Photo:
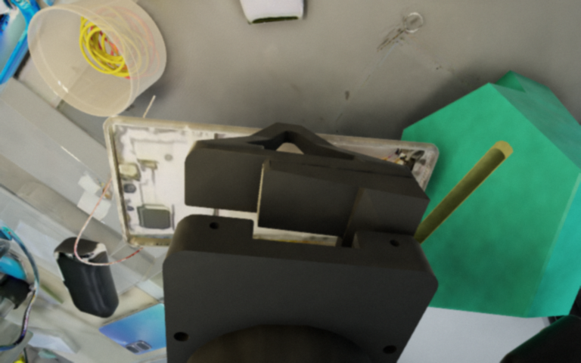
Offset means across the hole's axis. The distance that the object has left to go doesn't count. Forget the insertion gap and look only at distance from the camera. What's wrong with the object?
Too far from the camera.
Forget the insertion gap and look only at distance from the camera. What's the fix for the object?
Move it toward the camera.
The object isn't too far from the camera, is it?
Yes, it is.
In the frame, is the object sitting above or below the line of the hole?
Below
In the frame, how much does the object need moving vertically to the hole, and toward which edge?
1.8 mm, toward the top edge
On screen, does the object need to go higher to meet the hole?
Yes
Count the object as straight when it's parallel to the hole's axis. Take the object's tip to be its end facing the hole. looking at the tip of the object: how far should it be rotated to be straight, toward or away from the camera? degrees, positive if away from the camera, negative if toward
+13°
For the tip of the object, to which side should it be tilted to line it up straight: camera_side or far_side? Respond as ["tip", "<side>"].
["tip", "far_side"]
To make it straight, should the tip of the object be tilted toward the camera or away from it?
The tip should be tilted 13° away from the camera.
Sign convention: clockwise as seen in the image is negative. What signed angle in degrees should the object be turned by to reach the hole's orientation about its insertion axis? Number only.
-13
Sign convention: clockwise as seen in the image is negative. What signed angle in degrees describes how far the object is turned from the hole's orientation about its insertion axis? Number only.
13
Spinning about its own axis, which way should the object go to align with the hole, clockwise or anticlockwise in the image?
It should go clockwise.
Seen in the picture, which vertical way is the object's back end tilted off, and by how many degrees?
Down, 2°
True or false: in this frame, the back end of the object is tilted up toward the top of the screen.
False
